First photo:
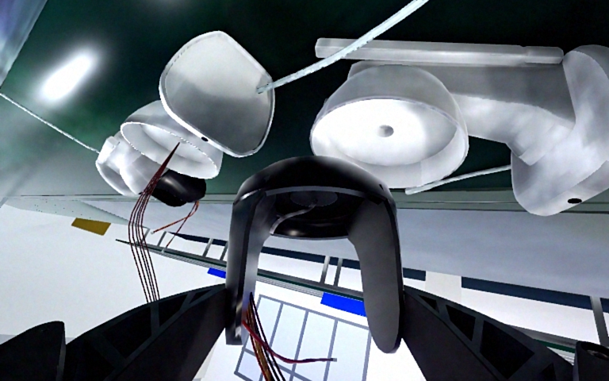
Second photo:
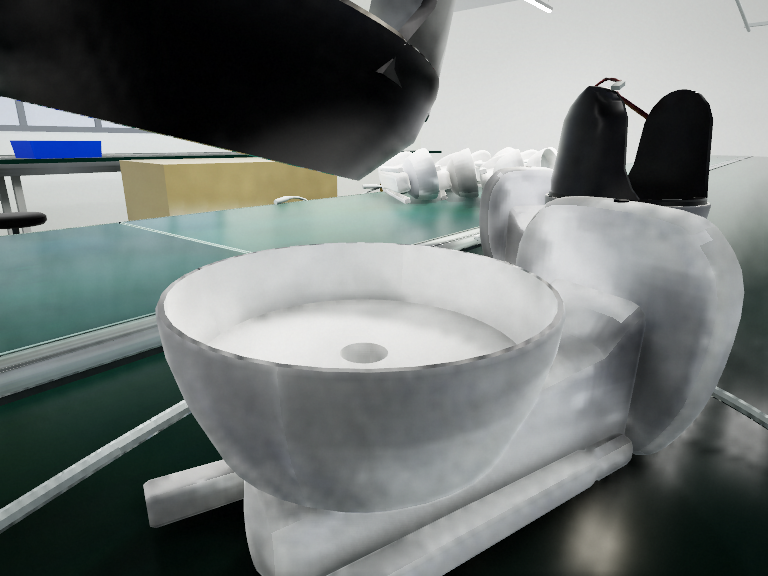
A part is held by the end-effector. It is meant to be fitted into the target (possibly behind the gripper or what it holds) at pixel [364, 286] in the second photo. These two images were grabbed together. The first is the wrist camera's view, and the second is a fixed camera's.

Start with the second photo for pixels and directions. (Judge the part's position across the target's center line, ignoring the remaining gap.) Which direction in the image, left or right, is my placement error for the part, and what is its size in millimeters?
Left, 33.5 mm

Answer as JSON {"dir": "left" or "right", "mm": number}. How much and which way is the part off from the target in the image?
{"dir": "left", "mm": 33.5}

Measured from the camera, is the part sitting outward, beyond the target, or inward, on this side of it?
Inward

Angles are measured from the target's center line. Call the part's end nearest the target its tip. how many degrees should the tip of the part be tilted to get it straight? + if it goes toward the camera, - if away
-3°

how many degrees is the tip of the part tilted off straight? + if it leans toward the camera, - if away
+3°

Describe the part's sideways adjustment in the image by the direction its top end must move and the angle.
Left, 13°

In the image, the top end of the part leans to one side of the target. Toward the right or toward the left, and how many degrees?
Toward the right, 13°
